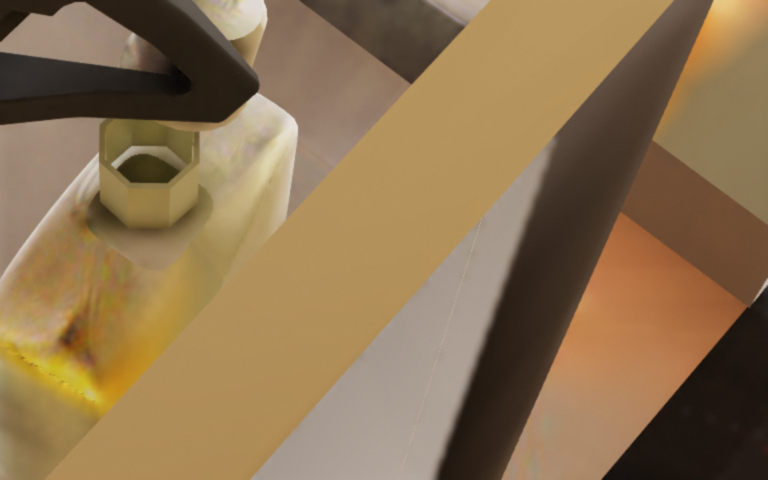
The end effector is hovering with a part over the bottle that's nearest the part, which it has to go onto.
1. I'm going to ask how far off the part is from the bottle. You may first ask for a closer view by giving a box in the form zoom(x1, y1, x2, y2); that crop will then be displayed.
zoom(30, 0, 300, 270)
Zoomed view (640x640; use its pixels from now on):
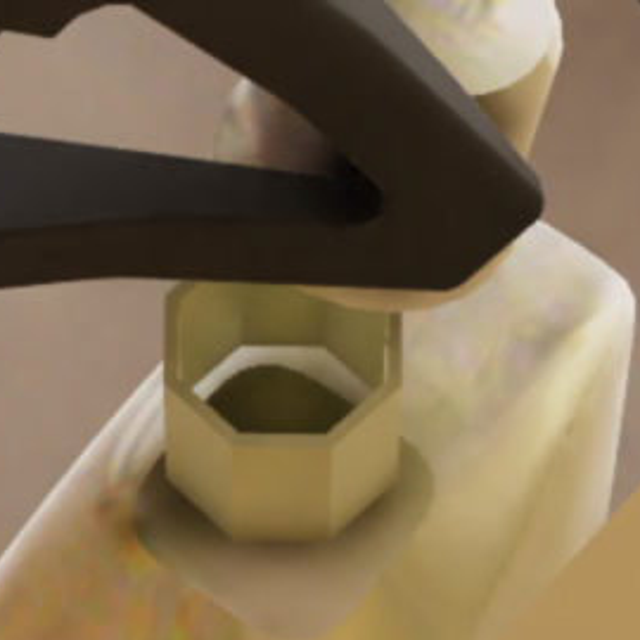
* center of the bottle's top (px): (283,340)
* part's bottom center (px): (364,188)
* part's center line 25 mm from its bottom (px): (425,11)
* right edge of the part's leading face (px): (519,214)
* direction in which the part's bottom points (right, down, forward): [-0.29, 0.59, 0.75]
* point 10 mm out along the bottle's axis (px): (284,293)
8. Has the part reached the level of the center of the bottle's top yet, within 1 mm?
no
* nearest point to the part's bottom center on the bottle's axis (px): (284,261)
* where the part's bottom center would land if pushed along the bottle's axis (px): (361,269)
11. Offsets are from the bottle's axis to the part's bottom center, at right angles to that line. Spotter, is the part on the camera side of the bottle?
No
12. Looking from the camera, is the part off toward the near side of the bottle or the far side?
Far side
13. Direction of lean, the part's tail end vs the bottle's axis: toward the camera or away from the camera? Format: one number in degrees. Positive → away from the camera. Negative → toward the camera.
13
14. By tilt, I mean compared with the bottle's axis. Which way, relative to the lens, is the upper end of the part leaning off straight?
Away from the lens
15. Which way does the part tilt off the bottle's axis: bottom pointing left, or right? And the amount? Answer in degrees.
left, 11°
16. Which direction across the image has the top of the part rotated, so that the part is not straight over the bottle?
Right
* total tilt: 17°
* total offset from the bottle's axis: 11 mm
